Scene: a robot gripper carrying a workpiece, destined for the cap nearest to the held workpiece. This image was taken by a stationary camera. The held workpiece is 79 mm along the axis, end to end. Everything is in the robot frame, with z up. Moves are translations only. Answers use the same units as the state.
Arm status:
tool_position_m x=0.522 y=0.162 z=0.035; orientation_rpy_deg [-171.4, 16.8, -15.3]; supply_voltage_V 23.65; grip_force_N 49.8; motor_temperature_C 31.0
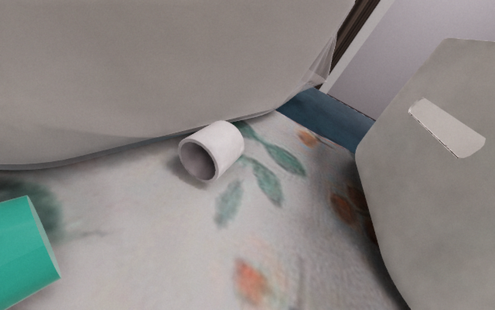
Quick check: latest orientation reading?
[-171.4, 16.8, -15.3]
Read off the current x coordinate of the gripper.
0.522
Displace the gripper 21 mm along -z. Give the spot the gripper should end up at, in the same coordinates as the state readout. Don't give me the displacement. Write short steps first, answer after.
Now at x=0.522 y=0.162 z=0.035
Move by x=0.000 y=0.000 z=-0.021
x: 0.522 + 0.000 = 0.522
y: 0.162 + 0.000 = 0.162
z: 0.035 - 0.021 = 0.014
So: x=0.522 y=0.162 z=0.014
